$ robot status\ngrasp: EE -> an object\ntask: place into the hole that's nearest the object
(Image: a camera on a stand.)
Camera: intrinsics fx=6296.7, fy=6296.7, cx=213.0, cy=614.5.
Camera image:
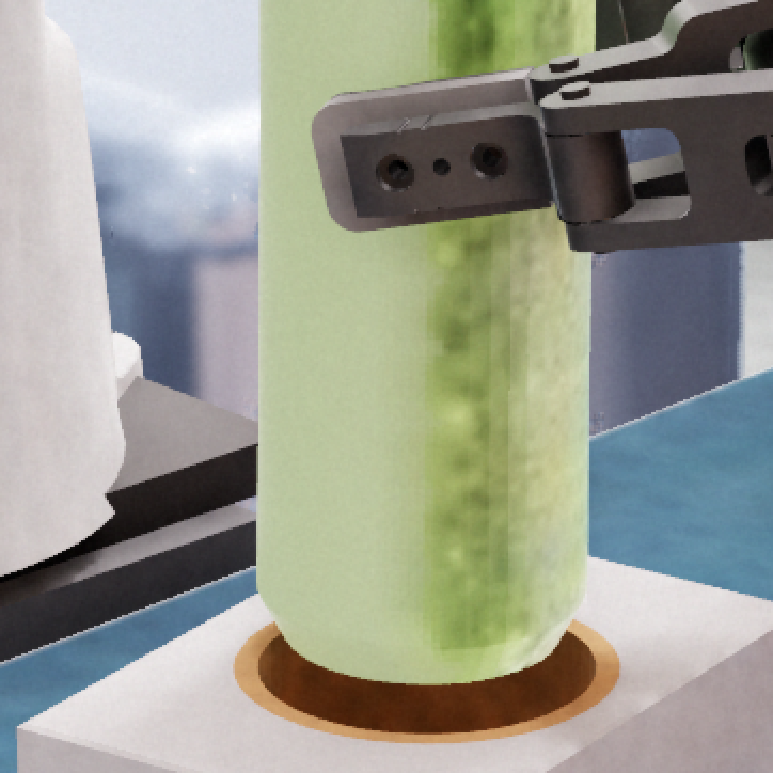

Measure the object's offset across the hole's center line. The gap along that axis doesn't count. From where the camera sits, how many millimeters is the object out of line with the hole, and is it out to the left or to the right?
1 mm, to the left
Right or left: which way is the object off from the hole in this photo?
It's off to the left.
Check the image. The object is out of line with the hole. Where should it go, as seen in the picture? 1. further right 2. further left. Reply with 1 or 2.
1
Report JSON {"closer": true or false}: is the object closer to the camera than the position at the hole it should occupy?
{"closer": false}
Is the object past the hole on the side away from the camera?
Yes
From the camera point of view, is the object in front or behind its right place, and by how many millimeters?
Behind, 9 mm
